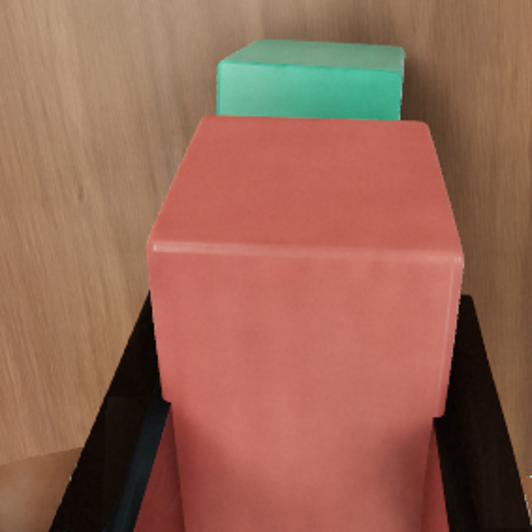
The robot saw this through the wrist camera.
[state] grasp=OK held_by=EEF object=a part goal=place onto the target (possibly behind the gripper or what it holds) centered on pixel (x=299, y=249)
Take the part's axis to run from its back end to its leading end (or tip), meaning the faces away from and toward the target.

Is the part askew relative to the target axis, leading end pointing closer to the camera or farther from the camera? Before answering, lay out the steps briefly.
Leading end at [311, 301]
20 mm back along its center line: [303, 408]
If it were straight, that would be at [285, 382]
The difference has a component of 20.5 px farther from the camera
At about 7.04 px/mm, that's 20.5 / 7.04 = 2.9 mm
Its back end leans asin(2.9 / 20) = 8° that way, so its leading end points closer to the camera
Answer: Closer

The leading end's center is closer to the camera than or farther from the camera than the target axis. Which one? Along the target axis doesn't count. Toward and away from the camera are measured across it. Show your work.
Leading end at [311, 301], target at [299, 249]
Gap along the axis ≈ 9.7 mm
Pushed straight on, it lands at [320, 271]
Its miss has a component of 13.8 px farther from the camera
Scale that way ≈ 5.63 px/mm
Offset = 13.8 / 5.63 = 2.5 mm
Answer: Farther

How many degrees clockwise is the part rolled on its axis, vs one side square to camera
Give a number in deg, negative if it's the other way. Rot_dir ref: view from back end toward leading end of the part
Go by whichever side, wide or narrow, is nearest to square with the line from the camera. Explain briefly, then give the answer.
Across its leading end, its midline runs from [213, 296] to [410, 305]
Square to the camera, that would run from [213, 293] to [410, 309]
So it's rolled about 3° counterclockwise
Answer: -3

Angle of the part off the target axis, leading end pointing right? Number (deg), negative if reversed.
-9

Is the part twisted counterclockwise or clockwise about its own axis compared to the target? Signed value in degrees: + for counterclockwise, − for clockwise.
1
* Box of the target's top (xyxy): [211, 58, 405, 419]
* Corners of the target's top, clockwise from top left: [213, 58], [405, 71], [376, 419], [211, 395]
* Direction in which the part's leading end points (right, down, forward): [0.07, -0.44, 0.90]
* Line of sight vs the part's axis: 39°
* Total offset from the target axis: 5.0 mm
